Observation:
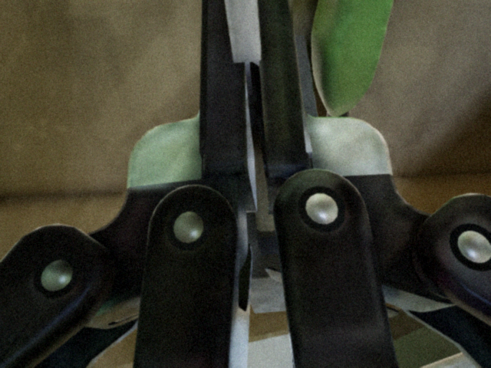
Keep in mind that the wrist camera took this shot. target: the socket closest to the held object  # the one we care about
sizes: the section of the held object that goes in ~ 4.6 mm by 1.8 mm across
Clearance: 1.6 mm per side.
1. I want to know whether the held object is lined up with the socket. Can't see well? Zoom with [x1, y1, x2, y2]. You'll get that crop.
[220, 140, 350, 270]
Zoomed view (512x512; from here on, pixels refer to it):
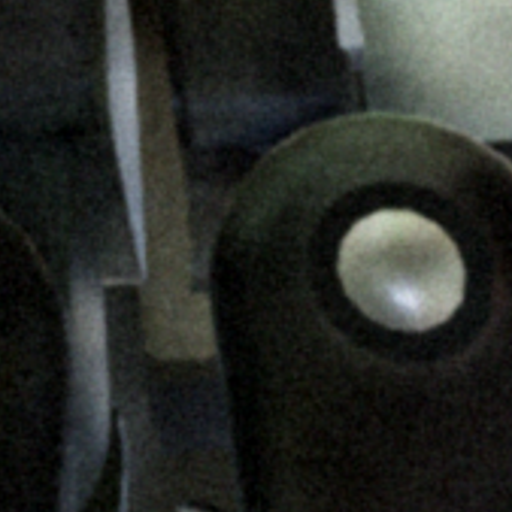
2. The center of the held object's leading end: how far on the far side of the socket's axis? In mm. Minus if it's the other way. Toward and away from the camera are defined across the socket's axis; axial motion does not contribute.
3.5
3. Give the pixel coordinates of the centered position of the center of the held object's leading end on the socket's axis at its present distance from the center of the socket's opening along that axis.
(200, 398)
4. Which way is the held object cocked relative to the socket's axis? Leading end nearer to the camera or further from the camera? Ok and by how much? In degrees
nearer, 7 degrees
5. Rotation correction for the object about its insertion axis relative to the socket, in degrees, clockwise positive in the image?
-5
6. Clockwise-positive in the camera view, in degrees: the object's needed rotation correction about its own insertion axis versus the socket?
-5°
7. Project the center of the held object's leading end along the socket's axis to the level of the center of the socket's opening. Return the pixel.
(186, 368)
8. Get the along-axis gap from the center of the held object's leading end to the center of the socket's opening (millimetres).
3.0 mm
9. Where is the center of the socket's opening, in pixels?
(203, 414)
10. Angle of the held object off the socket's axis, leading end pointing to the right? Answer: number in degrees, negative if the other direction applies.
-2
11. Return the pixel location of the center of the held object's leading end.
(182, 351)
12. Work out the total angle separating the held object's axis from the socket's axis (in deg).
8 degrees
